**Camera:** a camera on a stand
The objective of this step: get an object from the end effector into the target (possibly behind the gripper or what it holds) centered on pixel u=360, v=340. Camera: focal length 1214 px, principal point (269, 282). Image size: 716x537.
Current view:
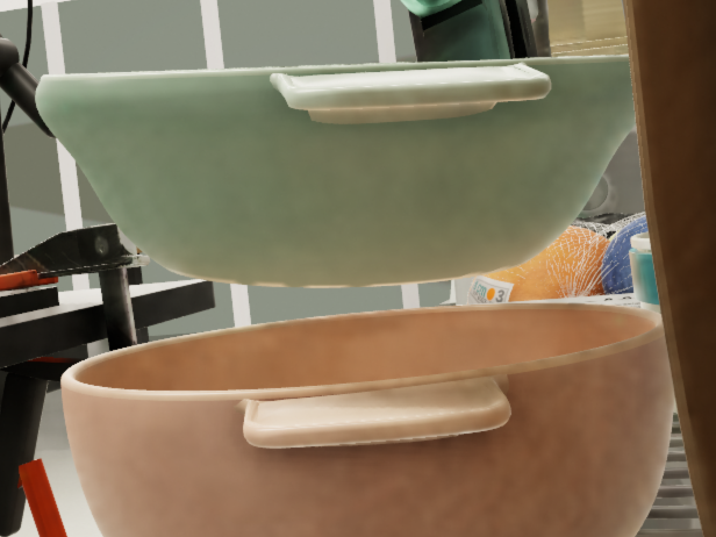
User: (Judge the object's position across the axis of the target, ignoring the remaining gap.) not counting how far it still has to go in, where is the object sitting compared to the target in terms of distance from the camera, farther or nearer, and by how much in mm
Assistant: farther, 5.6 mm
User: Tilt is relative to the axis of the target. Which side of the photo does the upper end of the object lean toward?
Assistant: The right.
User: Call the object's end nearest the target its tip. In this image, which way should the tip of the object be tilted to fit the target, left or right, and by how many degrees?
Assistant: Right, 4 degrees
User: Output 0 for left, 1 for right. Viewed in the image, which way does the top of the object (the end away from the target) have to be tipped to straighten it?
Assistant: 0
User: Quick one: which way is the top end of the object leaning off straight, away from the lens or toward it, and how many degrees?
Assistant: Toward the lens, 6°
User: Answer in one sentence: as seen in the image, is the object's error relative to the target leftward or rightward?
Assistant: Its error is leftward.
